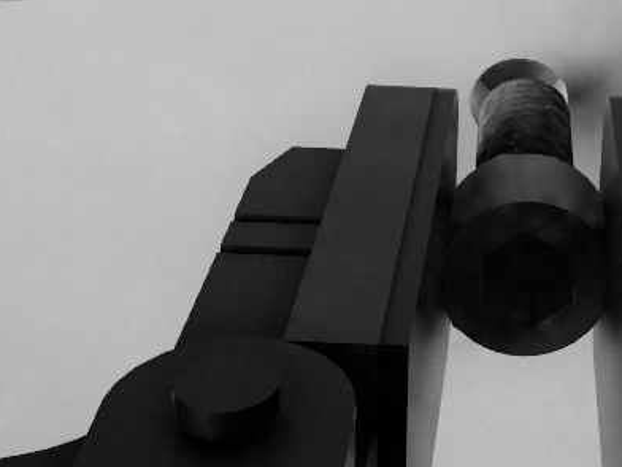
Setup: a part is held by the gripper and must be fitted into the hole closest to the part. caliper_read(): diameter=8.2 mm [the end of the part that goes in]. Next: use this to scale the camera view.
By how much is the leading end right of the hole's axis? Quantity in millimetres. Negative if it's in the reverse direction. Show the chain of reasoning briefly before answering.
Leading end at (524, 117), hole at (519, 102)
Gap along the axis ≈ 5.9 mm
Pushed straight in, it lands at (524, 88)
Its miss has a component of 4.8 px right
Scale that way ≈ 10.69 px/mm
Offset = 4.8 / 10.69 = 0.4 mm
So: 0.4
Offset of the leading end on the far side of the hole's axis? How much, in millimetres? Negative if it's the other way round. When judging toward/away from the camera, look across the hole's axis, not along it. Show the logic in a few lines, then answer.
Leading end at (524, 117), hole at (519, 102)
Gap along the axis ≈ 5.9 mm
Pushed straight in, it lands at (524, 88)
Its miss has a component of 14.9 px closer to the camera
Scale that way ≈ 9.67 px/mm
Offset = 14.9 / 9.67 = 1.5 mm
So: -1.5
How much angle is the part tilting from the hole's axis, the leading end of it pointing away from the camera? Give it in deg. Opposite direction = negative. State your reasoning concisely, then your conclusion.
Leading end at (524, 117)
20 mm back along its center line: (525, 225)
If it were straight, that would be at (525, 237)
The difference has a component of 11.4 px closer to the camera
At about 11.36 px/mm, that's 11.4 / 11.36 = 1.0 mm
Its back end leans asin(1.0 / 20) = 3° that way, so its leading end points farther from the camera
So: 3
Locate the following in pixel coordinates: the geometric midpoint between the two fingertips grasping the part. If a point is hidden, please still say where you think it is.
(527, 250)
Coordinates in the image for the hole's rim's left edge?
(471, 103)
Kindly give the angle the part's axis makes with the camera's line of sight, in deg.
24
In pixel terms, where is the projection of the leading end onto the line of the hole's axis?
(519, 132)
